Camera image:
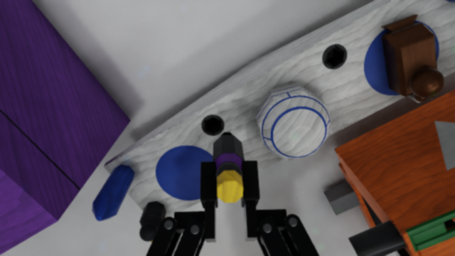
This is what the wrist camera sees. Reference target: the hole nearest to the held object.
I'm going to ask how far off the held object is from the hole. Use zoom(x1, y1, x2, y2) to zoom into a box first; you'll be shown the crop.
zoom(160, 80, 260, 180)
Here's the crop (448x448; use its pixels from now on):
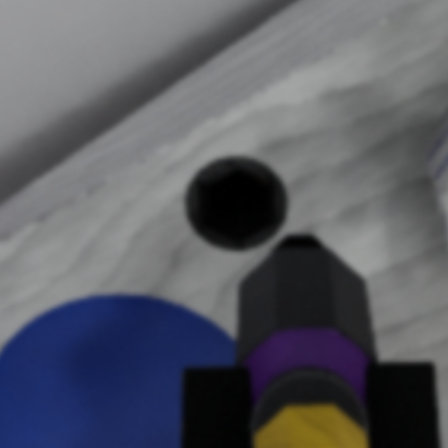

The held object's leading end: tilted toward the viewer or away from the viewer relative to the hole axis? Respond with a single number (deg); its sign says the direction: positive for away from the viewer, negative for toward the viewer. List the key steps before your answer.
If it were straight, the held object would be seen about 25° from end-on
It's seen about 24° from end-on
Its rear end leans 25 - 24 = 1° toward the viewer, so its leading end points away from the viewer
Final answer: +1

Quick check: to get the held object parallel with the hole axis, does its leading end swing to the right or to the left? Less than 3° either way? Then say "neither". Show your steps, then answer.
Leading end at [299, 253]
30 mm back along its center line: [306, 377]
If it were straight, that would be at [308, 381]
The difference has a component of 1.7 px to the left
At about 9.97 px/mm, that's 1.7 / 9.97 = 0.2 mm
Its rear end leans asin(0.2 / 30) = 0° that way
Final answer: neither

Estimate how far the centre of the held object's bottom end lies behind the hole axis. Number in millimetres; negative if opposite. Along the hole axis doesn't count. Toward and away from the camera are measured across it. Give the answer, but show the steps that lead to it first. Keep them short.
Leading end at [299, 253], hole at [236, 204]
Gap along the axis ≈ 20.4 mm
Pushed straight in, it lands at [295, 189]
Its miss has a component of 13.5 px toward the viewer
Scale that way ≈ 6.79 px/mm
Offset = 13.5 / 6.79 = 2.0 mm
Final answer: -2.0

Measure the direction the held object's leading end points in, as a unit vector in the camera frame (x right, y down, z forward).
[-0.02, -0.38, 0.92]
